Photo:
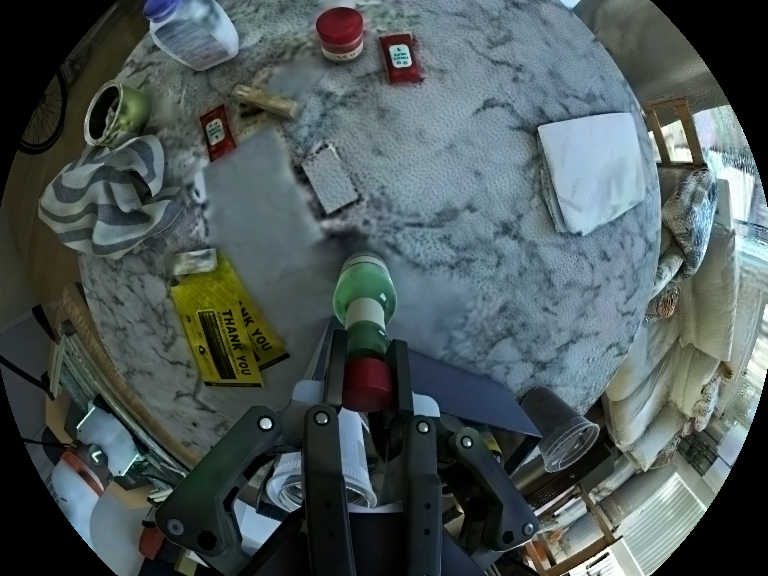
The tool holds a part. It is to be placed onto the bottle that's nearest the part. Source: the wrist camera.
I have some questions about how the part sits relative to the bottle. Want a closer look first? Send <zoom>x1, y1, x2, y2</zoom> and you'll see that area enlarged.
<zoom>320, 310, 420, 410</zoom>
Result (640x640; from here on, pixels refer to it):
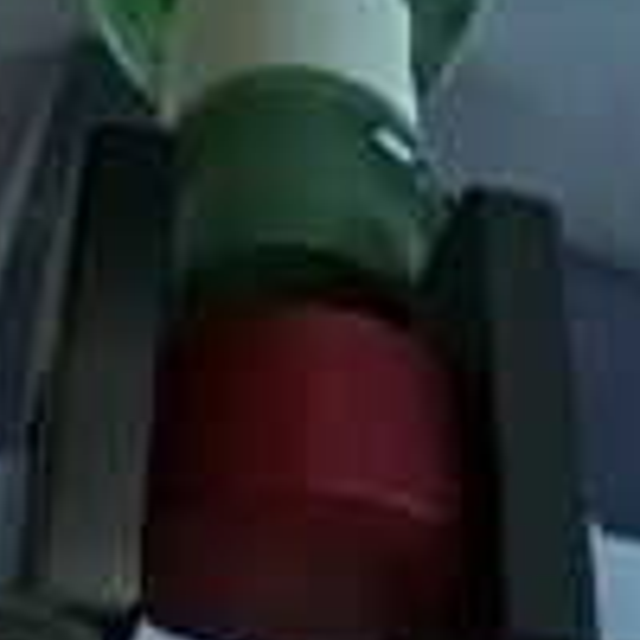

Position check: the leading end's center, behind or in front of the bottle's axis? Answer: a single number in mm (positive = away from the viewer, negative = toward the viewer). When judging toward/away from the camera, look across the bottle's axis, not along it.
0.3

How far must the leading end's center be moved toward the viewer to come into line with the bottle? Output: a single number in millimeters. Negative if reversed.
0.3

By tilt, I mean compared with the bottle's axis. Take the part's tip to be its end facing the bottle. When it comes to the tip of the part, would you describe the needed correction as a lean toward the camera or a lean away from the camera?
Away

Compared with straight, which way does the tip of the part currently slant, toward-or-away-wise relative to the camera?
Toward the camera

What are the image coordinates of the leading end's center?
(286, 403)

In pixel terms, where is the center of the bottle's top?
(289, 345)

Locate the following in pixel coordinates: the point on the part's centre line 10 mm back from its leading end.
(287, 523)

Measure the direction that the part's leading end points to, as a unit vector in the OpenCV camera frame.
[-0.05, -0.60, 0.80]

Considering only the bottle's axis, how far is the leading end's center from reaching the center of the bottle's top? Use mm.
6.9 mm

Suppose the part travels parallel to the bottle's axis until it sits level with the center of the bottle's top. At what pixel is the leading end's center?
(285, 349)
